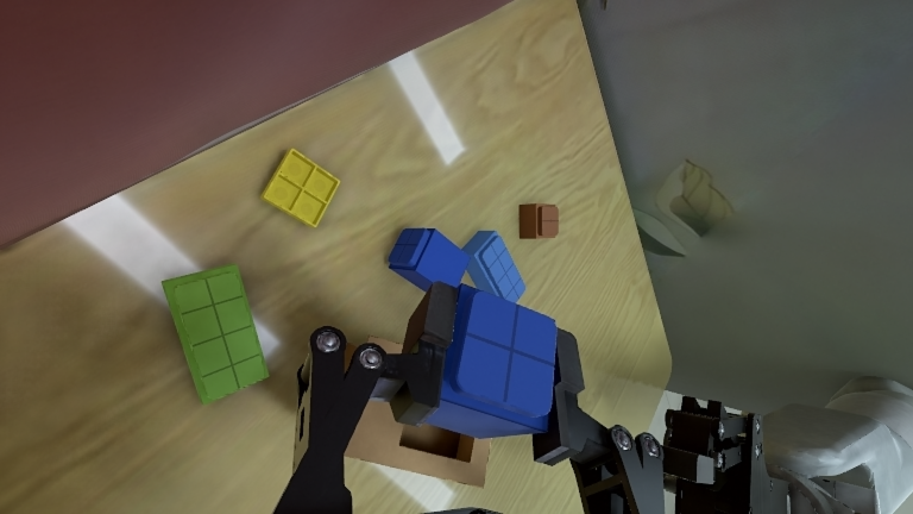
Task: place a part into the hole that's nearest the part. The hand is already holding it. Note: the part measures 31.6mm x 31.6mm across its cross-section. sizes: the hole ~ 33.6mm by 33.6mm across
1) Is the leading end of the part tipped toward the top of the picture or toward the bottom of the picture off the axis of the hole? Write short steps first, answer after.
Leading end at [448, 378]
30 mm back along its center line: [488, 360]
If it were straight, that would be at [473, 366]
The difference has a component of 6.6 px toward the top of the picture
At about 3.68 px/mm, that's 6.6 / 3.68 = 1.8 mm
Its rear end leans asin(1.8 / 30) = 3° that way, so its leading end points toward the bottom of the picture
=> Down
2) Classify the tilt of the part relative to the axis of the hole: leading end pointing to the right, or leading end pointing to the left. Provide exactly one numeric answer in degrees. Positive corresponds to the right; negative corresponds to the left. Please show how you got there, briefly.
Leading end at [448, 378]
30 mm back along its center line: [488, 360]
If it were straight, that would be at [473, 366]
The difference has a component of 15.0 px to the right
At about 3.42 px/mm, that's 15.0 / 3.42 = 4.4 mm
Its rear end leans asin(4.4 / 30) = 8° that way, so its leading end points to the left
=> -8
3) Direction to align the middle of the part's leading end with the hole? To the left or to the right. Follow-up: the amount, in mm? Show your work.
Leading end at [448, 378], hole at [443, 415]
Gap along the axis ≈ 54.2 mm
Pushed straight in, it lands at [422, 391]
Its miss has a component of 21.9 px to the left
Scale that way ≈ 2.1 px/mm
Offset = 21.9 / 2.1 = 10.4 mm
=> 10.4 mm right
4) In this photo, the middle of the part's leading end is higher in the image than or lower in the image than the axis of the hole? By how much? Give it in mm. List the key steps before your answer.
Leading end at [448, 378], hole at [443, 415]
Gap along the axis ≈ 54.2 mm
Pushed straight in, it lands at [422, 391]
Its miss has a component of 23.3 px toward the top of the picture
Scale that way ≈ 2.28 px/mm
Offset = 23.3 / 2.28 = 10.2 mm
=> 10.2 mm higher
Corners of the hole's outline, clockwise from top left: [418, 369], [483, 387], [470, 463], [398, 445]
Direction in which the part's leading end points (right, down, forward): [-0.39, 0.43, 0.82]
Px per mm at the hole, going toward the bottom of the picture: 2.3
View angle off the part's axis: 24°
